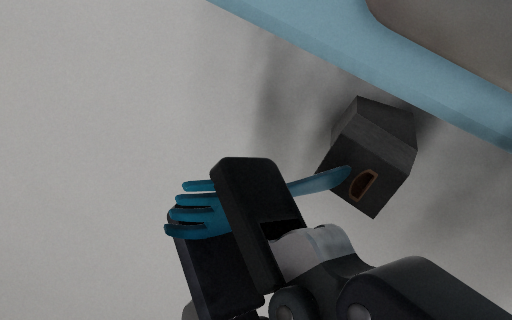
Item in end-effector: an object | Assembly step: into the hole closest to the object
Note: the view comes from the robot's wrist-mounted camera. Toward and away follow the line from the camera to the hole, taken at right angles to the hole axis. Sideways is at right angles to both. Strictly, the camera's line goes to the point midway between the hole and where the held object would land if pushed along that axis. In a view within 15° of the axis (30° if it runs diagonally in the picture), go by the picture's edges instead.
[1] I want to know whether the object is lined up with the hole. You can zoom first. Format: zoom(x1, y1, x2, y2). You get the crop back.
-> zoom(250, 120, 390, 260)
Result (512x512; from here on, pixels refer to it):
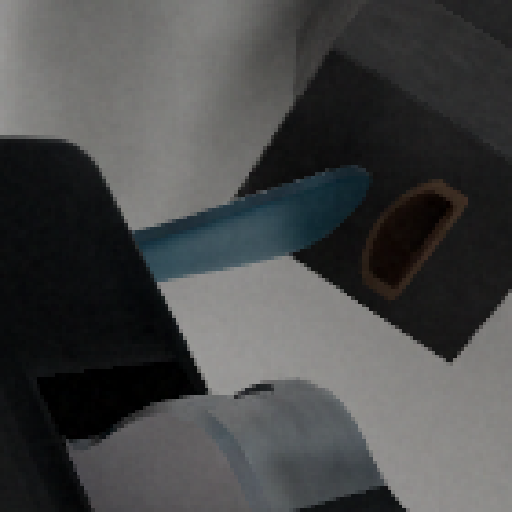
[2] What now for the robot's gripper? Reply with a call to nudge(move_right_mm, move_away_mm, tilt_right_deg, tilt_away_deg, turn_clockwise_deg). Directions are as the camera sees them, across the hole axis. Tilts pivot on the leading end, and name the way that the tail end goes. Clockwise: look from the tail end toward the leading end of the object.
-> nudge(8.1, 2.9, 17, 11, 0)
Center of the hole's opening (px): x=404, y=235
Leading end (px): x=354, y=195
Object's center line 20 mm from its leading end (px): x=282, y=212
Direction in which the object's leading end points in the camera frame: [0.61, -0.08, 0.79]
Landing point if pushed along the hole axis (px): x=359, y=187
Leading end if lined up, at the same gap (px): x=400, y=244
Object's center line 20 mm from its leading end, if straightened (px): x=309, y=264
